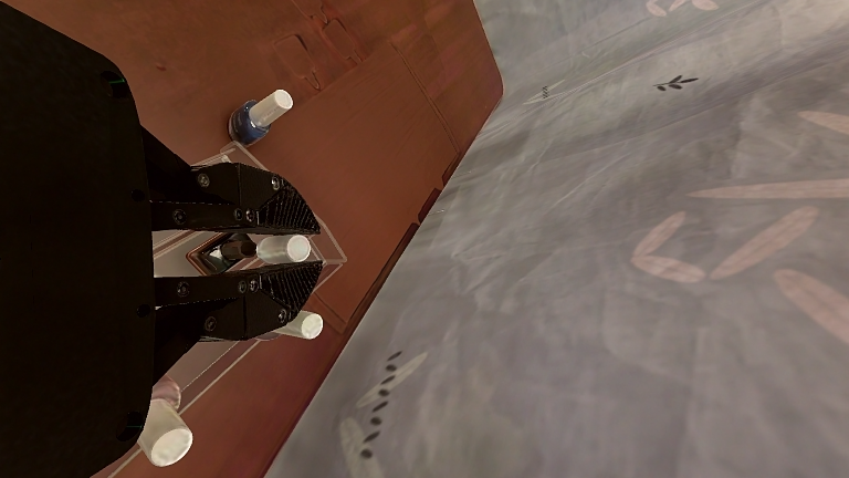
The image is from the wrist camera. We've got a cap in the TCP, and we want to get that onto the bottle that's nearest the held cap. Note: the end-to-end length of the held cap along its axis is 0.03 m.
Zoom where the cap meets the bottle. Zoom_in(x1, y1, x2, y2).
zoom_in(220, 190, 340, 310)
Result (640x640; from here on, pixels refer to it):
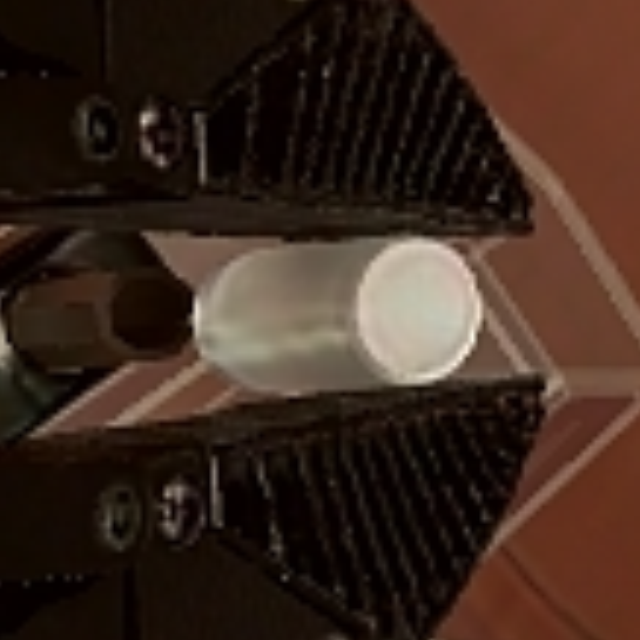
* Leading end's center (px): [263, 320]
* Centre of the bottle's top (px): [148, 314]
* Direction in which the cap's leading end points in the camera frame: [-0.83, 0.06, 0.56]
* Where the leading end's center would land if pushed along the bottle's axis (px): [179, 328]
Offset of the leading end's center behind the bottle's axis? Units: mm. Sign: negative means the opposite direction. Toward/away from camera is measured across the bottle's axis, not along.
3.4
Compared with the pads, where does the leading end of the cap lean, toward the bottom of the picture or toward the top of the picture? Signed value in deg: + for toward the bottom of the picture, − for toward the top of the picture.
0
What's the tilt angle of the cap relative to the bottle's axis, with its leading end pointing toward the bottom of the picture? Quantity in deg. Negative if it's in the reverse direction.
-1
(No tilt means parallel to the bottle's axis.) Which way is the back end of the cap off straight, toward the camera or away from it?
Away from the camera, by 5°.
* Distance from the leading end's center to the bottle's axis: 4.0 mm
